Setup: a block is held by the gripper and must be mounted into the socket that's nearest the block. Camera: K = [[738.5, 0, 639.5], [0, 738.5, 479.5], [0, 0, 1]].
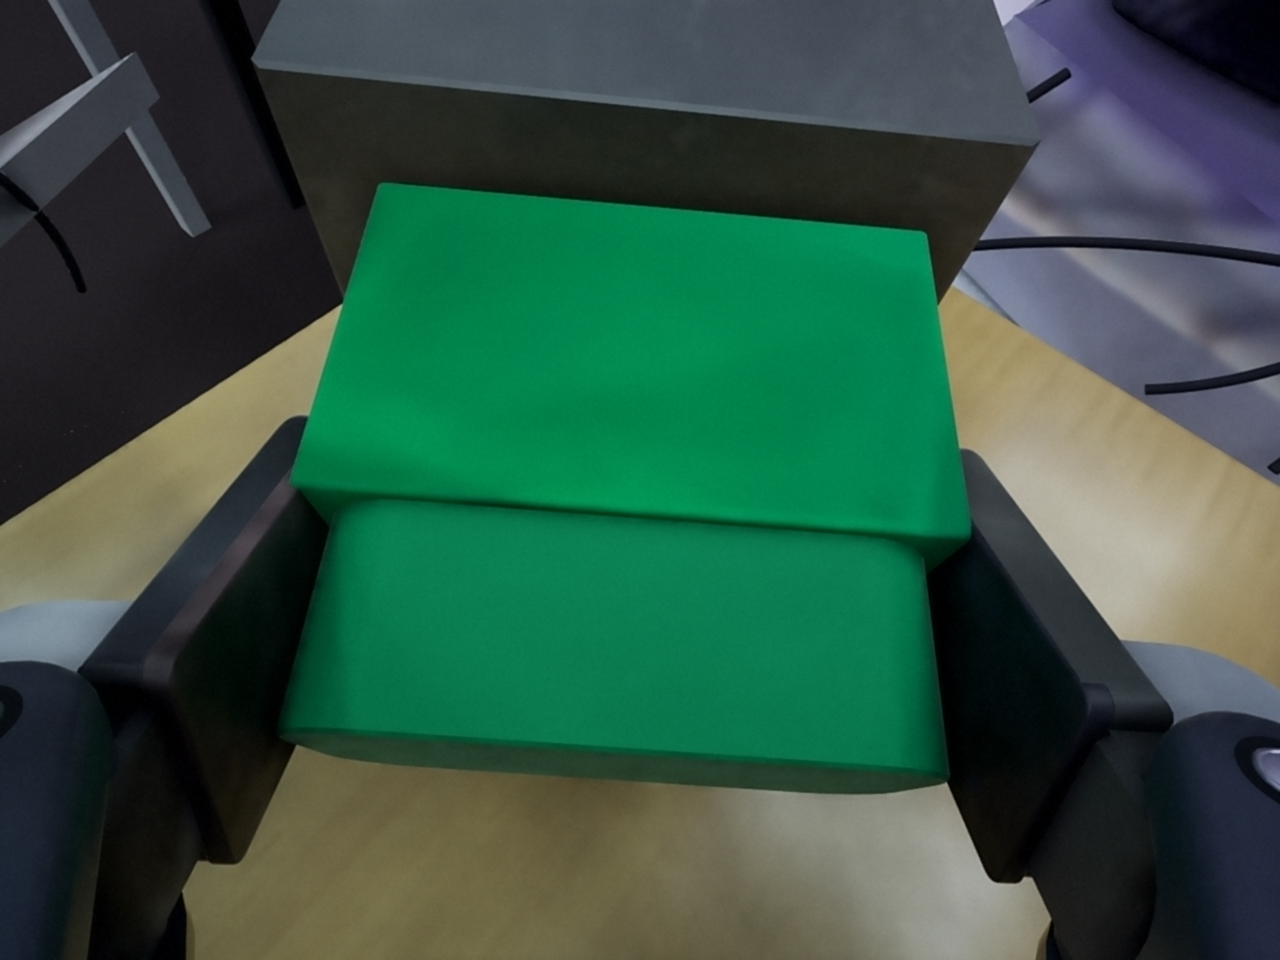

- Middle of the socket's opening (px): (624, 289)
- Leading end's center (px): (646, 297)
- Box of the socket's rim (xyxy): [394, 182, 862, 371]
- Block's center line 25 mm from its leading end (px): (634, 465)
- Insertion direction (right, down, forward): [0.04, -0.87, 0.49]
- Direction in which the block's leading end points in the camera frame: [0.06, -0.89, 0.45]
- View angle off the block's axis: 50°
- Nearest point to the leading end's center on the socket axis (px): (619, 361)
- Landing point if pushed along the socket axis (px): (650, 221)
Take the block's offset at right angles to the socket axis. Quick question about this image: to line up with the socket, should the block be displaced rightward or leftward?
It should be displaced leftward.
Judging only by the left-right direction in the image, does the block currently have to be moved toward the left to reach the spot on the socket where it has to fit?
Yes
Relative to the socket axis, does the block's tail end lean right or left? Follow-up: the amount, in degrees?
1° left
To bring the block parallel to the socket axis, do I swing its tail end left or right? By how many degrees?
1° right
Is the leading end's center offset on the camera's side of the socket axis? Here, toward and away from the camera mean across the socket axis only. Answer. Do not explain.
Yes
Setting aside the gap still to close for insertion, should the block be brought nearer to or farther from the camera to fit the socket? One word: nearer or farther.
farther
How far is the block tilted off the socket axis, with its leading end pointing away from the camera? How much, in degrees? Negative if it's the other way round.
-3
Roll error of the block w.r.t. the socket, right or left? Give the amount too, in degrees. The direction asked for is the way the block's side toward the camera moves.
1° left
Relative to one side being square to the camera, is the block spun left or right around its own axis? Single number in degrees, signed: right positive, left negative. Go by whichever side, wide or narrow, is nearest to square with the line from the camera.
+1
